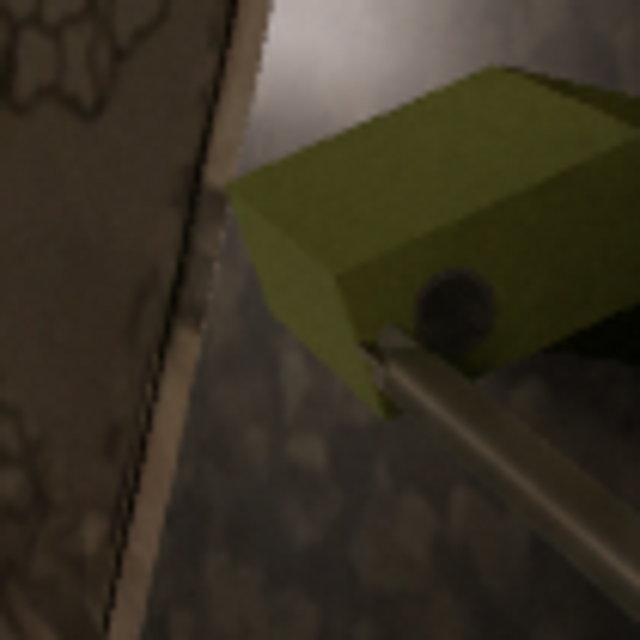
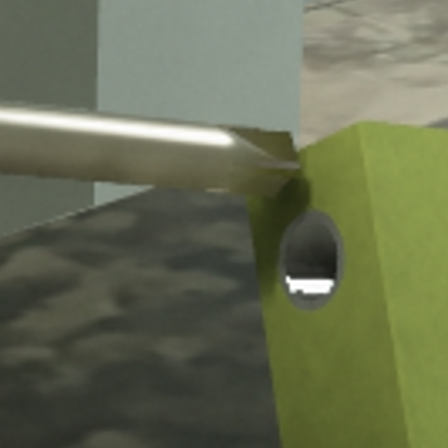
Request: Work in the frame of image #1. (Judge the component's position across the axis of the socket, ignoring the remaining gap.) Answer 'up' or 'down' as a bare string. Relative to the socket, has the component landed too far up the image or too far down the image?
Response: down

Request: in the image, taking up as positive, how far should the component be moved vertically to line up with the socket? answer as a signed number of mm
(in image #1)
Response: +2.6 mm

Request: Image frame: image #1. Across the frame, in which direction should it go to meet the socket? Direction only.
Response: right

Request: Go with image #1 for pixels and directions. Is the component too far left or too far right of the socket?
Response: left
